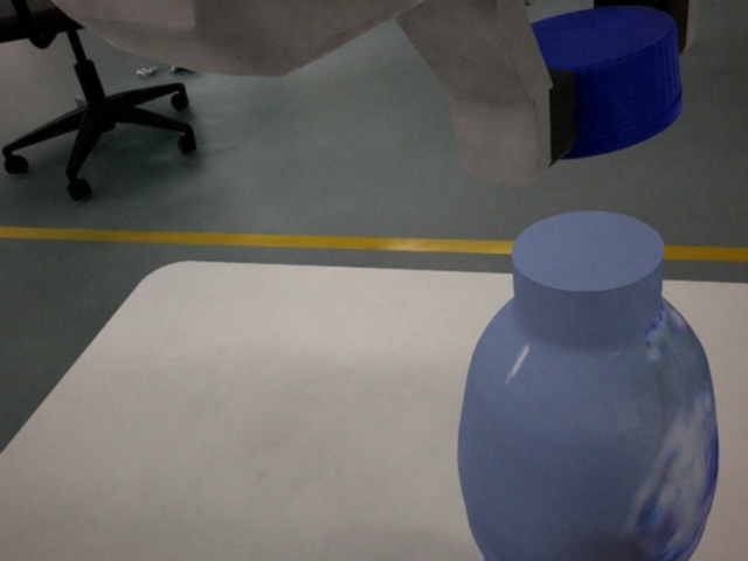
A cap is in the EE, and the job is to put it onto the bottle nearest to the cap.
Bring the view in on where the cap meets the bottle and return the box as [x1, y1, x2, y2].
[358, 20, 748, 410]
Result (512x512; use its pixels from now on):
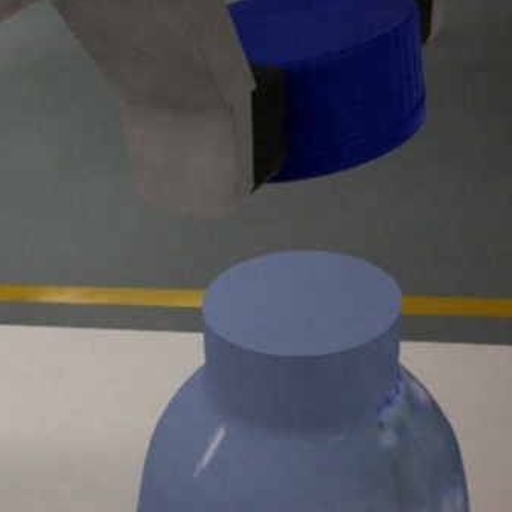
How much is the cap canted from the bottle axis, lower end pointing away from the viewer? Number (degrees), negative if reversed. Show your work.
Lower end at (296, 128)
10 mm back along its center line: (288, 71)
If it were straight, that would be at (296, 71)
The difference has a component of 1.2 px away from the viewer
At about 2.51 px/mm, that's 1.2 / 2.51 = 0.5 mm
Its upper end leans asin(0.5 / 10) = 3° that way, so its lower end points toward the viewer
Answer: -3
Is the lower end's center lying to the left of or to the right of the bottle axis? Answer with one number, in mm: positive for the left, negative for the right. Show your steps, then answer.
Lower end at (296, 128), bottle at (299, 298)
Gap along the axis ≈ 32.0 mm
Pushed straight on, it lands at (296, 289)
Its miss has a component of 3.4 px to the left
Scale that way ≈ 5.7 px/mm
Offset = 3.4 / 5.7 = 0.6 mm
Answer: 0.6
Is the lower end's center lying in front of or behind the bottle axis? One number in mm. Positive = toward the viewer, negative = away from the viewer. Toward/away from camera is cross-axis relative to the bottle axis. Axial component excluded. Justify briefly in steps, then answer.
Lower end at (296, 128), bottle at (299, 298)
Gap along the axis ≈ 32.0 mm
Pushed straight on, it lands at (296, 289)
Its miss has a component of 9.1 px away from the viewer
Scale that way ≈ 3.11 px/mm
Offset = 9.1 / 3.11 = 2.9 mm
Answer: -2.9
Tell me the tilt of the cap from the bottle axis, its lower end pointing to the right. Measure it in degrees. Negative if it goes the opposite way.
7
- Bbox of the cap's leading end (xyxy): [175, 79, 426, 184]
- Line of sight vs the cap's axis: 67°
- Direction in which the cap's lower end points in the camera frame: [0.25, 0.82, 0.51]
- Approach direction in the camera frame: [0.15, 0.80, 0.58]
